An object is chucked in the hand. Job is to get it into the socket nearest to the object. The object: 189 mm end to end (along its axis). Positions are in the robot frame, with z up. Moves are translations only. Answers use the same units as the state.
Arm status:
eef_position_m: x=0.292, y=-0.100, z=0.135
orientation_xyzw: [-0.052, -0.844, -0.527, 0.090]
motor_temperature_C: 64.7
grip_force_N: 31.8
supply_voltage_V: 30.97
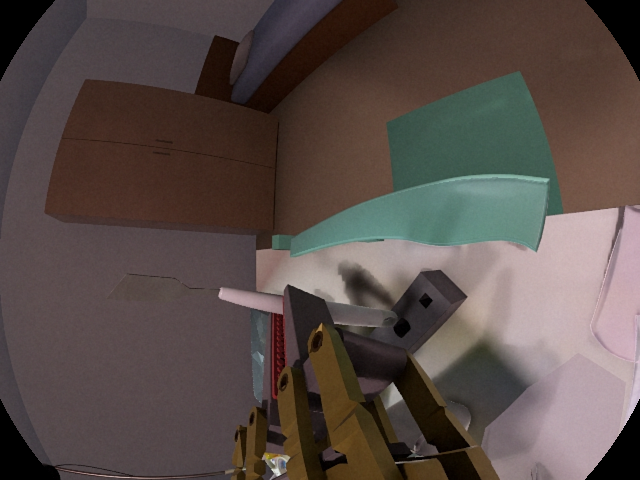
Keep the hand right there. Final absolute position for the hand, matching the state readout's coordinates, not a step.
x=0.292, y=-0.100, z=0.135
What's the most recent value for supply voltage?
30.97 V
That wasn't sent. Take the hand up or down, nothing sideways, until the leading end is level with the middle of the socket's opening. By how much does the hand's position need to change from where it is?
x=0.000, y=0.000, z=-0.004
